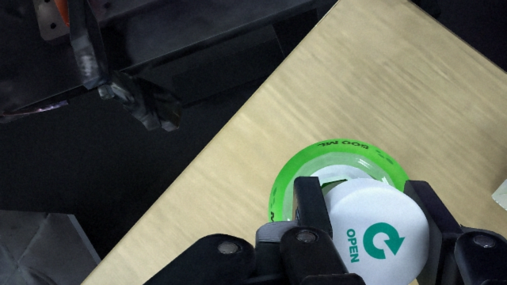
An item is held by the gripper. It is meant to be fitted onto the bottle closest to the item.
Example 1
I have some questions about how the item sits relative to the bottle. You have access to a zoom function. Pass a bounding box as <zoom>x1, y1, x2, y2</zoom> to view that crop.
<zoom>270, 105, 450, 285</zoom>
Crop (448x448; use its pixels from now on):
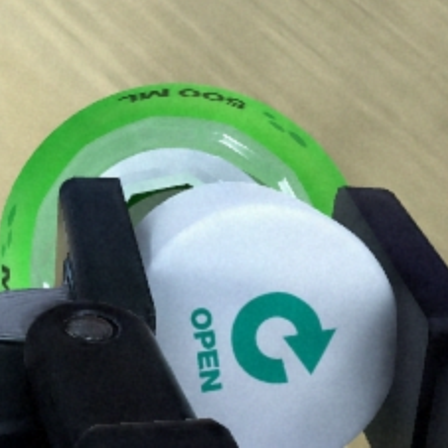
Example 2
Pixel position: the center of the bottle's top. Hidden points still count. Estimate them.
(172, 252)
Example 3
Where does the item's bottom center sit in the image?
(229, 302)
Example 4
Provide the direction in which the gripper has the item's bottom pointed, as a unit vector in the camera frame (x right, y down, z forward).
[0.01, -0.03, 1.00]
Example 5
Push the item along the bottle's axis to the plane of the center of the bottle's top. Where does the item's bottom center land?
(227, 303)
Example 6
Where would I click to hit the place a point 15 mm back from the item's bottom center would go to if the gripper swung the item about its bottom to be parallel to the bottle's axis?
(231, 300)
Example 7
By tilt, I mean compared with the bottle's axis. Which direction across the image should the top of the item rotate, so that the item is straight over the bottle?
Left
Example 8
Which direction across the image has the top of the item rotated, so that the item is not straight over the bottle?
Right
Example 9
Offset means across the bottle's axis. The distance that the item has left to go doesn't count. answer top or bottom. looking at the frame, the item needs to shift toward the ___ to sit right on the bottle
top
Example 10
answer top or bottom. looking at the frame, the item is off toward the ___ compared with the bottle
bottom
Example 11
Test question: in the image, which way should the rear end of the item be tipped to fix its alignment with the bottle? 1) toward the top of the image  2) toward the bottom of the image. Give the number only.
1
